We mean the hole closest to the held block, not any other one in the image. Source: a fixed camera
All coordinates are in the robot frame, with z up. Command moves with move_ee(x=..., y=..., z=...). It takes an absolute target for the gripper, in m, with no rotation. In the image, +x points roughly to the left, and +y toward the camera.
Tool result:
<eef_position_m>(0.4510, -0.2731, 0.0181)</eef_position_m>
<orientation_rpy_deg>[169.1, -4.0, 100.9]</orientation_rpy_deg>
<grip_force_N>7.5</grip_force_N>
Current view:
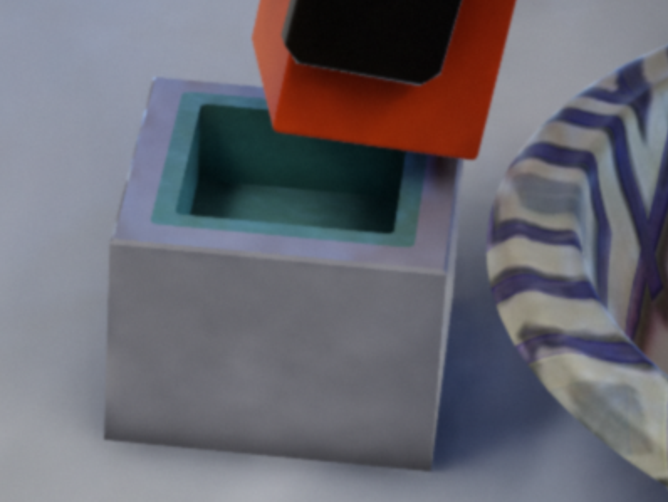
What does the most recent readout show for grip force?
7.5 N

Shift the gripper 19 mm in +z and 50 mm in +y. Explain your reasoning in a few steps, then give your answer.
Now at (0.4510, -0.2731, 0.0181)
Move by (0.0000, 0.0500, 0.0190)
x: 0.4510 + 0.0000 = 0.4510
y: -0.2731 + 0.0500 = -0.2231
z: 0.0181 + 0.0190 = 0.0371
Answer: move_ee(x=0.4510, y=-0.2231, z=0.0371)

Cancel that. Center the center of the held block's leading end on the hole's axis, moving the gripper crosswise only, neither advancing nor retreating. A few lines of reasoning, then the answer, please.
Now at (0.4510, -0.2731, 0.0181)
Move by (0.0082, 0.0094, 0.0000)
x: 0.4510 + 0.0082 = 0.4592
y: -0.2731 + 0.0094 = -0.2637
z: 0.0181 + 0.0000 = 0.0181
Answer: move_ee(x=0.4592, y=-0.2637, z=0.0181)
